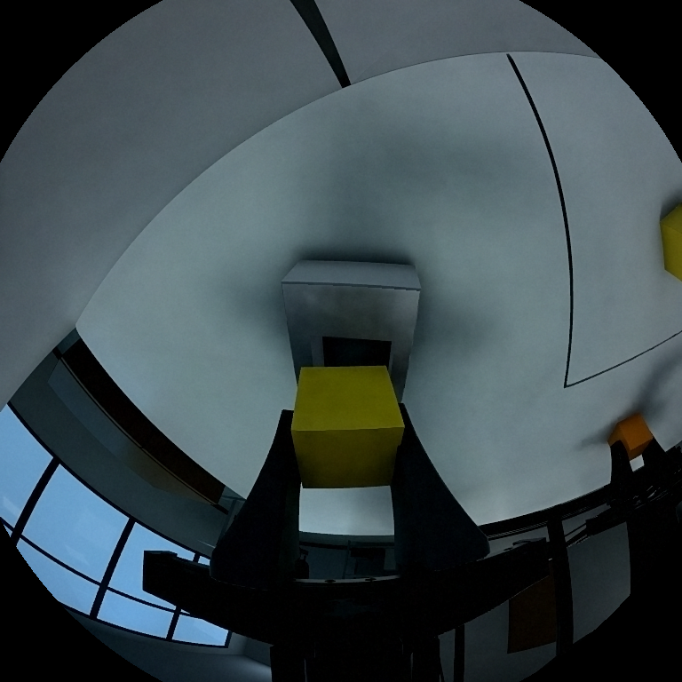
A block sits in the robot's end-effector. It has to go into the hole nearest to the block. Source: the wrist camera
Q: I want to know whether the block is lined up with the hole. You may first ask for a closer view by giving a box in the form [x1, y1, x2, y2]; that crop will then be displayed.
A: [220, 300, 450, 530]
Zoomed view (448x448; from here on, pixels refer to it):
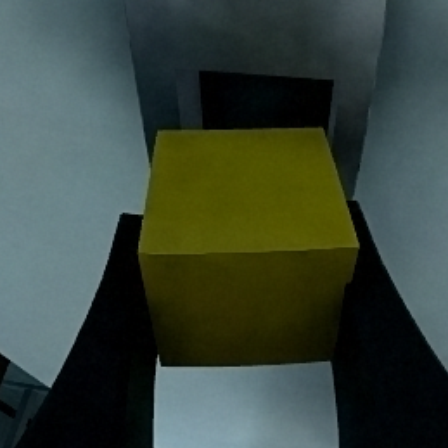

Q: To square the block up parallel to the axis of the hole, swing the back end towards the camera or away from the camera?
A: Away

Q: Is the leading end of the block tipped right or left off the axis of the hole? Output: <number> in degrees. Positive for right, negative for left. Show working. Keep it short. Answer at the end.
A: Leading end at (240, 193)
30 mm back along its center line: (246, 281)
If it were straight, that would be at (220, 291)
The difference has a component of 22.6 px right
At about 4.58 px/mm, that's 22.6 / 4.58 = 4.9 mm
Its back end leans asin(4.9 / 30) = 9° that way, so its leading end points left
Answer: -9

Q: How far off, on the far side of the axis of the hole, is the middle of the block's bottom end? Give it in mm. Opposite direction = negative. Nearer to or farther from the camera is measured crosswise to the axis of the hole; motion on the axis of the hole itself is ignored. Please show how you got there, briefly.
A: Leading end at (240, 193), hole at (255, 137)
Gap along the axis ≈ 13.1 mm
Pushed straight in, it lands at (247, 158)
Its miss has a component of 21.9 px away from the camera
Scale that way ≈ 2.64 px/mm
Offset = 21.9 / 2.64 = 8.3 mm
Answer: 8.3

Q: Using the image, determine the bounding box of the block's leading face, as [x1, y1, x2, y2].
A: [157, 126, 323, 247]

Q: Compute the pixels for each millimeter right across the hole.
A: 3.7

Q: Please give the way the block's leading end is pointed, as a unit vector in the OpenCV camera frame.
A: [-0.03, -0.47, 0.88]

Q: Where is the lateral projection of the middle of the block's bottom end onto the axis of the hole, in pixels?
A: (249, 172)
